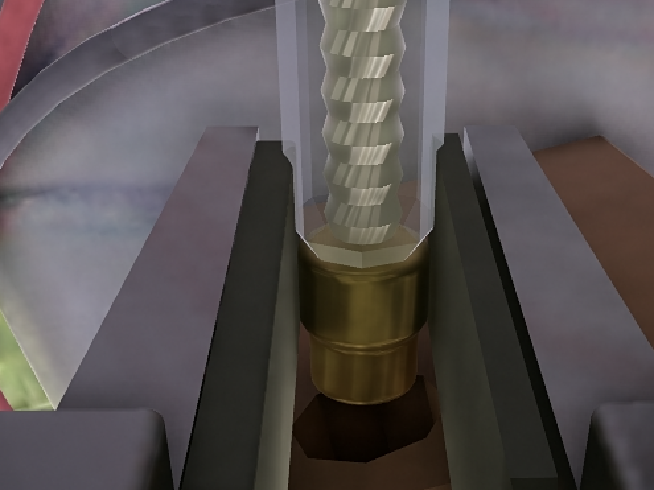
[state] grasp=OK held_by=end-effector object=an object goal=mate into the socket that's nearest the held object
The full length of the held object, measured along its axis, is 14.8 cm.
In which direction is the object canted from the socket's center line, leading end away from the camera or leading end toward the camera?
Away
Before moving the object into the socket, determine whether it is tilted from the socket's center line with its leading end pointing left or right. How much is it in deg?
Left, 11.8°
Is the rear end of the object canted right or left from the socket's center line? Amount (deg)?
Right, 11.8°
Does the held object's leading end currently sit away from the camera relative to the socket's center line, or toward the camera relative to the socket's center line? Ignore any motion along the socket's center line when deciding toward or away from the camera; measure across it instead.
Away
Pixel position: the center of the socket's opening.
[368, 414]
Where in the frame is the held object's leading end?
[364, 382]
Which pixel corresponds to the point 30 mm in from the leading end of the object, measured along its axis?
[362, 30]
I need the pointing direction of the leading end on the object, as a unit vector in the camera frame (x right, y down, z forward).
[-0.01, 0.86, 0.50]
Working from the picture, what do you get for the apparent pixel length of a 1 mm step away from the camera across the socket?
6.3
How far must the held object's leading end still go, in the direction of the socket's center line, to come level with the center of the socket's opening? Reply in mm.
1.2 mm
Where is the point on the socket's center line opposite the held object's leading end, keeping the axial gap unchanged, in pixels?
[365, 403]
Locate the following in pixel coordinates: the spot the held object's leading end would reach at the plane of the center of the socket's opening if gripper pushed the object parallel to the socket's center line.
[366, 393]
